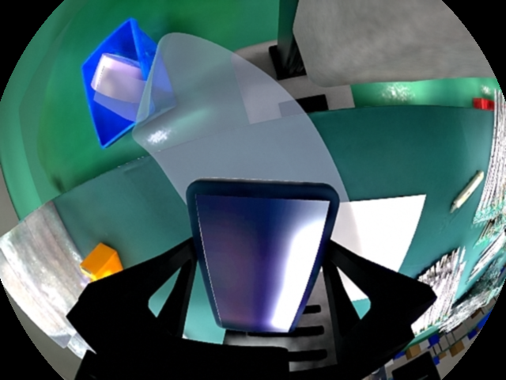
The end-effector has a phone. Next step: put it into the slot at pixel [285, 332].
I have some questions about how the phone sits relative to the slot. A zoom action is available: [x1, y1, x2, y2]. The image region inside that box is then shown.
[150, 150, 360, 360]
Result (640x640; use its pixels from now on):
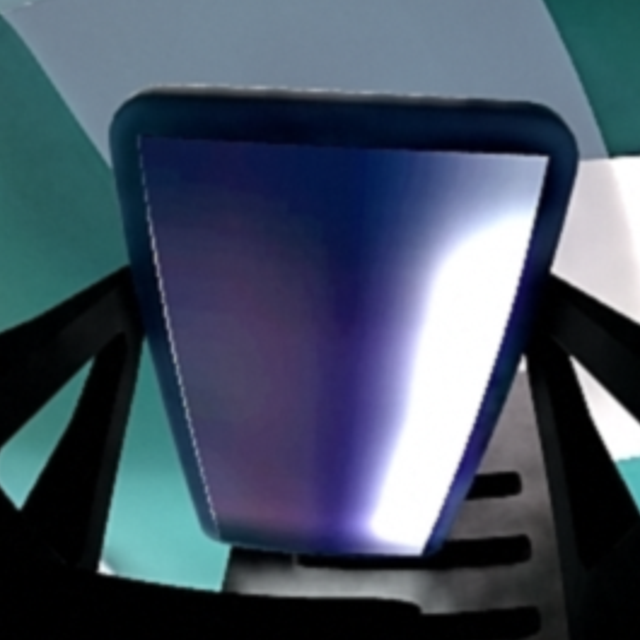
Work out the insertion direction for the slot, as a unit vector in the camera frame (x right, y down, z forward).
[0.07, 0.92, 0.39]
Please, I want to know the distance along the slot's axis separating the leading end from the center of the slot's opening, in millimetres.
4.0 mm
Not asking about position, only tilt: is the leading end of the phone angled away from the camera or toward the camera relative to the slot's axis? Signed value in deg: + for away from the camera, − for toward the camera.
1
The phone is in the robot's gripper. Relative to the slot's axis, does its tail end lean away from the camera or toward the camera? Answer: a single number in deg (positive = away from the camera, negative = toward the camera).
-1
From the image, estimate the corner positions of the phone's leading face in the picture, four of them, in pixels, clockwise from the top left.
(221, 526), (423, 541), (423, 560), (216, 544)
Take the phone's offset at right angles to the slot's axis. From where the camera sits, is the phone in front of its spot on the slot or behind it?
behind
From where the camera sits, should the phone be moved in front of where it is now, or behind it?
in front
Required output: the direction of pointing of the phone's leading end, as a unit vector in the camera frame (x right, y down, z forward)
[-0.01, 0.91, 0.40]
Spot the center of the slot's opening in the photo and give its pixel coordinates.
(413, 555)
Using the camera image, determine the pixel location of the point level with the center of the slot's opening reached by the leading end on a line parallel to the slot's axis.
(321, 551)
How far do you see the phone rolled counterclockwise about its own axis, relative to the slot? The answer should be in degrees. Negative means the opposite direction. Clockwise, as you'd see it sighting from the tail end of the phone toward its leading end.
1
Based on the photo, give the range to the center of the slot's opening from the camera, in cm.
22.1 cm
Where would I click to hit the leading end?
(320, 547)
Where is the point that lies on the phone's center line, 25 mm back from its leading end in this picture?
(322, 519)
